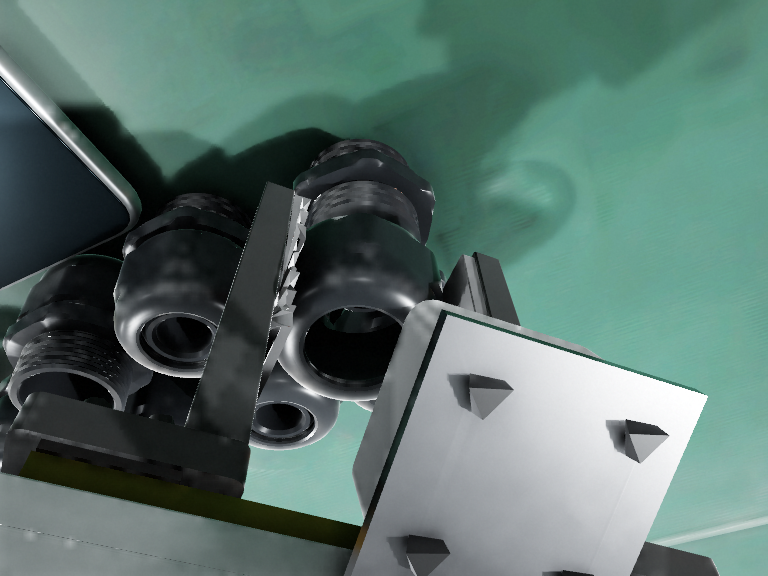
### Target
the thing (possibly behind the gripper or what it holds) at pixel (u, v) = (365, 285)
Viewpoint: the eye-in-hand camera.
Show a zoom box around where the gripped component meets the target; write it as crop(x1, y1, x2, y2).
crop(230, 120, 520, 410)
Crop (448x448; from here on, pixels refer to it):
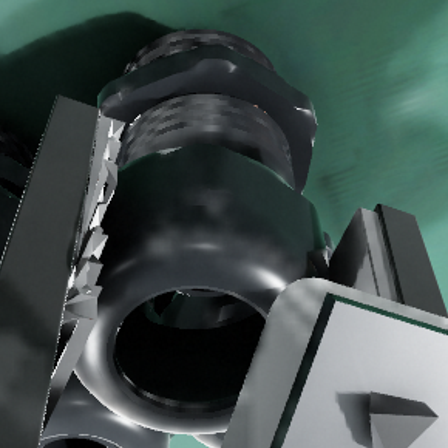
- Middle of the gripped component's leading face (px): (195, 247)
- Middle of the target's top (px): (208, 256)
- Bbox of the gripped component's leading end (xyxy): [76, 144, 313, 338]
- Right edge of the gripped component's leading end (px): (313, 243)
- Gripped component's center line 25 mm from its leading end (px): (194, 348)
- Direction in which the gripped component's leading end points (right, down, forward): [-0.03, -0.58, 0.81]
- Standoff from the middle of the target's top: 5 mm
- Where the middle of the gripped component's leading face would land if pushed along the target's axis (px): (194, 225)
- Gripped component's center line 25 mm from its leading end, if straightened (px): (200, 366)
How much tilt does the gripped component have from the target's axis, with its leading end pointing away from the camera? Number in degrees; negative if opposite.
9
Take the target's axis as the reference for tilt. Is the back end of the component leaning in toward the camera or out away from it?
toward
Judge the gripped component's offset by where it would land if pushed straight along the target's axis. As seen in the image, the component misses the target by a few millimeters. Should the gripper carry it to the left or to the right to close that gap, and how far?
To the right, 2 mm
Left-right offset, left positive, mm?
2 mm
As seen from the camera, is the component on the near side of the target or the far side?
near
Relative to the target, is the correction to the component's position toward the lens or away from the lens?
Away from the lens
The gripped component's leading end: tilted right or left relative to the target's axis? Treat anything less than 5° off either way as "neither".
neither
